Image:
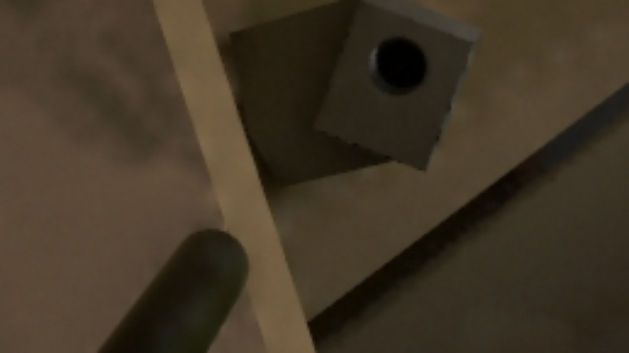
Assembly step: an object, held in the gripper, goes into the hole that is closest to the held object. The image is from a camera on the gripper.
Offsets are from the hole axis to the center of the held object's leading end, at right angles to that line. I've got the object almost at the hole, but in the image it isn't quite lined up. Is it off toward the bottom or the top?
bottom

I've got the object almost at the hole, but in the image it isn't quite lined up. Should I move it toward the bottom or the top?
top

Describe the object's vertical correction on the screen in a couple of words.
Move it up

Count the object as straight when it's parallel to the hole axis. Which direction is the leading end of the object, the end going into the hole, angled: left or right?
left

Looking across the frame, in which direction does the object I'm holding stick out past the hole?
To the left.
